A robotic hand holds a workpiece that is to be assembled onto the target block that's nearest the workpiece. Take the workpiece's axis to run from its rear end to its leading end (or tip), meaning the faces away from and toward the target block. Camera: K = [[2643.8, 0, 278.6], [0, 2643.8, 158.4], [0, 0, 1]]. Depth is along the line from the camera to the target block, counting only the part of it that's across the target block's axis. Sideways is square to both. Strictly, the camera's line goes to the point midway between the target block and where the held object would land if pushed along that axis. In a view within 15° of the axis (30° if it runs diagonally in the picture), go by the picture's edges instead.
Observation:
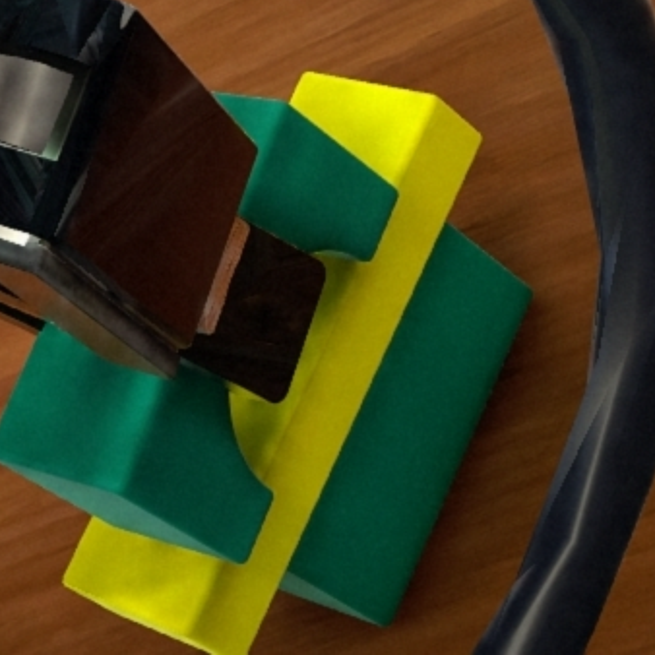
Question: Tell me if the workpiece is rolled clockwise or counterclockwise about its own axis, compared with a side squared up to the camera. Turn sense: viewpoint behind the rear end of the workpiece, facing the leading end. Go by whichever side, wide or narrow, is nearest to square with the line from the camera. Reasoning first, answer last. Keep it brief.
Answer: Across its leading end, its midline runs from (179, 548) to (334, 181)
Square to the camera, that would run from (145, 530) to (369, 193)
So it's rolled about 15° counterclockwise
Answer: counterclockwise
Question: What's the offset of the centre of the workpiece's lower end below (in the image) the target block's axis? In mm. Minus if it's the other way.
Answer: 1.9
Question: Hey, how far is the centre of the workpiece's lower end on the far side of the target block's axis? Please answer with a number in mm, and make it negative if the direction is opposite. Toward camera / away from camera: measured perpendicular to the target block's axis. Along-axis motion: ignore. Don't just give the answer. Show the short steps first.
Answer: Leading end at (258, 360), target block at (246, 337)
Gap along the axis ≈ 4.0 mm
Pushed straight on, it lands at (273, 371)
Its miss has a component of 41.6 px toward the camera
Scale that way ≈ 4.65 px/mm
Offset = 41.6 / 4.65 = 8.9 mm
Answer: -8.9
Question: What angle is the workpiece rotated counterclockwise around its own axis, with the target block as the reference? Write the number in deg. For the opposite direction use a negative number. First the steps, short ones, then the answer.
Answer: Across its leading end, its midline runs from (179, 548) to (334, 181)
Matched to the target block, that would run from (171, 545) to (342, 182)
So it's rolled about 3° counterclockwise
Answer: 3
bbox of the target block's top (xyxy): [55, 66, 438, 637]
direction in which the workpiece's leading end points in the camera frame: [0.59, 0.45, 0.67]
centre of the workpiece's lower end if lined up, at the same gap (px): (230, 327)
